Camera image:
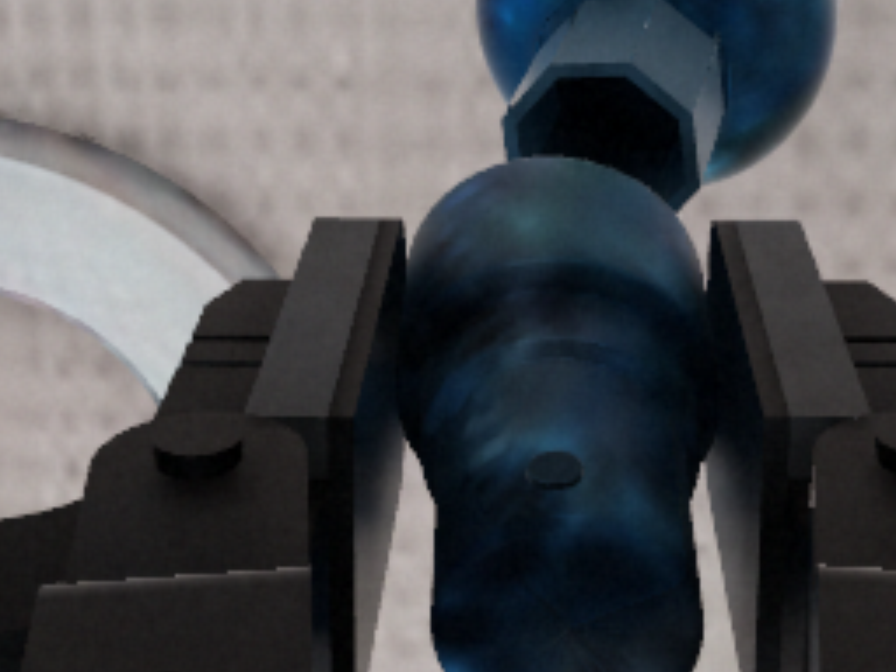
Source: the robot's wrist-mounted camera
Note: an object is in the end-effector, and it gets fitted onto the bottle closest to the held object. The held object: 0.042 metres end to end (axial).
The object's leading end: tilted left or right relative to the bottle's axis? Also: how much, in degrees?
Left, 11°
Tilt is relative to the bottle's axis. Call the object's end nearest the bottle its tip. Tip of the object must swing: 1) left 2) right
2
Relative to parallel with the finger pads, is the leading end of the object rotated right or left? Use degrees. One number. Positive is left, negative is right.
0
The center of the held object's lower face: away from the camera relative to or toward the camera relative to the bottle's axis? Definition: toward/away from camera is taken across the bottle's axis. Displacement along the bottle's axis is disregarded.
Away
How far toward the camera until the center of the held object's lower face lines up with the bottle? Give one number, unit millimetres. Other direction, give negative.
2.3
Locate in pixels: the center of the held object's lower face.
(555,282)
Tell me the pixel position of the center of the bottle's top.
(600,155)
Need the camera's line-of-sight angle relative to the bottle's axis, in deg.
28°
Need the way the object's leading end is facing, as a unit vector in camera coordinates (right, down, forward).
[-0.03, -0.35, 0.94]
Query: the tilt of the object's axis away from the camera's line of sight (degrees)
31°
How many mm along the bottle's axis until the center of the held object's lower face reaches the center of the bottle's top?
19.1 mm
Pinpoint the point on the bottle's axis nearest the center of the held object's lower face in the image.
(560,257)
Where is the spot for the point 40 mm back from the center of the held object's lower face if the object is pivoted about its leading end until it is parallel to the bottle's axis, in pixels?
(433,595)
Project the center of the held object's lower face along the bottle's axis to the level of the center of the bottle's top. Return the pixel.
(595,178)
